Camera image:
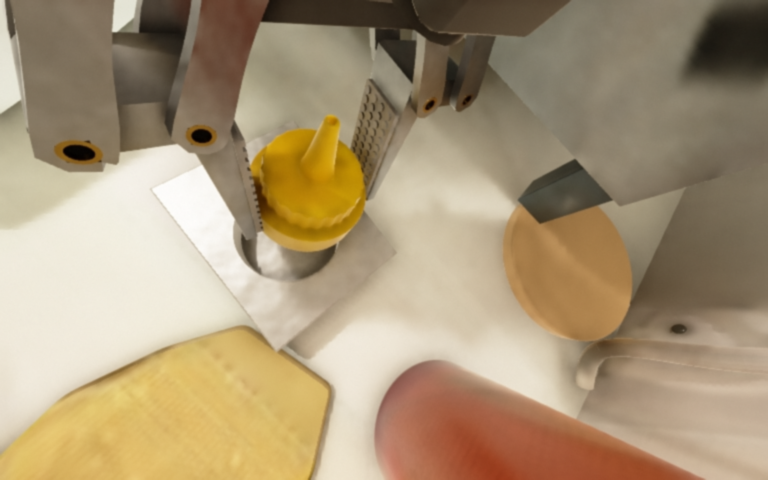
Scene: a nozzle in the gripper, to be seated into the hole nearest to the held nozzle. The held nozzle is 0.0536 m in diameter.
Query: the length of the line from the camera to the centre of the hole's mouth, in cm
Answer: 14.7 cm

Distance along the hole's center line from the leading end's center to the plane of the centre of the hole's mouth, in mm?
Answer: 6.4 mm

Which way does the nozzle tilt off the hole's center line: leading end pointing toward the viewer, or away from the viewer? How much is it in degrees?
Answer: toward, 3 degrees

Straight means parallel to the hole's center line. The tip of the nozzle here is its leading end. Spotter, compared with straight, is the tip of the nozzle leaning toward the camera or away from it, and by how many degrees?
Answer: Toward the camera, 3°

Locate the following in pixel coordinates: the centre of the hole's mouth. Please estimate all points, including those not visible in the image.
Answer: (289, 230)

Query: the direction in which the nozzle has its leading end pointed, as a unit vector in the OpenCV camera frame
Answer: [-0.40, 0.27, 0.88]

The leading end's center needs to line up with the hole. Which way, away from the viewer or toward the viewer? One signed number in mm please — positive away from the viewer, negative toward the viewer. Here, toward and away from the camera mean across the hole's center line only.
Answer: -11.9

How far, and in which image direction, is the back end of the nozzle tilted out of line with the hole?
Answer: 8° to the right

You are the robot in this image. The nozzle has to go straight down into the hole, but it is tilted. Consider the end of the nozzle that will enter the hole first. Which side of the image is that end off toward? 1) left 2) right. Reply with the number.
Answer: 1

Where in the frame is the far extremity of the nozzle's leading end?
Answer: (299, 158)

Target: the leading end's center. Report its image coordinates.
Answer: (306, 203)

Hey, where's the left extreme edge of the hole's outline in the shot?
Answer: (232, 237)

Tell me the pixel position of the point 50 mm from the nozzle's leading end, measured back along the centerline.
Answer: (324, 148)

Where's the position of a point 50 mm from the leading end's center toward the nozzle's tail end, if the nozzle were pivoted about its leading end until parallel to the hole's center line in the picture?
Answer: (304, 153)

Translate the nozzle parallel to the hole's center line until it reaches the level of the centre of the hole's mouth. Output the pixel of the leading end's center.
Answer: (306, 207)

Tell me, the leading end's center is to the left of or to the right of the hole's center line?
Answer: right

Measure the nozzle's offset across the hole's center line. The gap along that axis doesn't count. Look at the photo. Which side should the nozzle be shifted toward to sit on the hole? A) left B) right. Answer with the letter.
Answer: A

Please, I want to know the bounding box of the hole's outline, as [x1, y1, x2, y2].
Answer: [232, 183, 339, 280]

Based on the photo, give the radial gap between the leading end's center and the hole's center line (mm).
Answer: 16.0 mm
